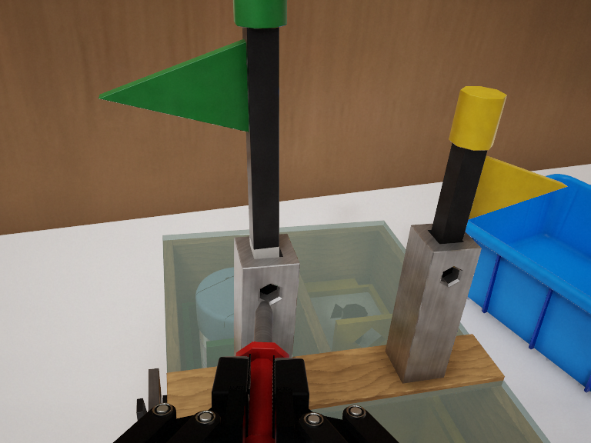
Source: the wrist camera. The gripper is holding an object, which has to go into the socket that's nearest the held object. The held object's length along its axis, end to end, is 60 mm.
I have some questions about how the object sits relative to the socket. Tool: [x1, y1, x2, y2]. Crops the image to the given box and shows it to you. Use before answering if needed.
[220, 270, 320, 370]
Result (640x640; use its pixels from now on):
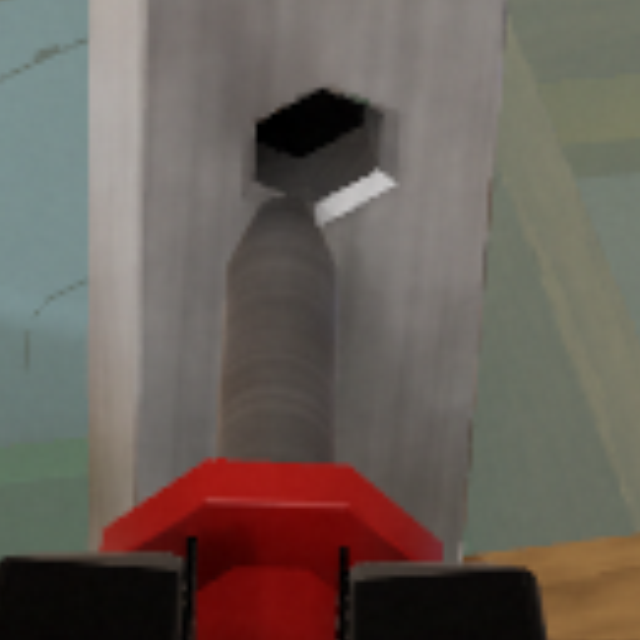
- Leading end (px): [284, 216]
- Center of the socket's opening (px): [320, 155]
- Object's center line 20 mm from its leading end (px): [274, 477]
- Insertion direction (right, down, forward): [-0.23, -0.50, 0.83]
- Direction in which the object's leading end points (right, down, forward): [-0.03, -0.51, 0.86]

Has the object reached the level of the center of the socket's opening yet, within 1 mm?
Yes
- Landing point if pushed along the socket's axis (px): [281, 206]

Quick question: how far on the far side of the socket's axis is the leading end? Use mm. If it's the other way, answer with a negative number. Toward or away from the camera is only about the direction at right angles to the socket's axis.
3

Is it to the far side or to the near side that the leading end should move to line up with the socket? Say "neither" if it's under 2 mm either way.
Near side

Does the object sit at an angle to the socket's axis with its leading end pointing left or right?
Right

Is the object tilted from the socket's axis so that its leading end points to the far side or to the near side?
Far side
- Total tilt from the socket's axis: 11.9 degrees
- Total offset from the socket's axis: 4 mm
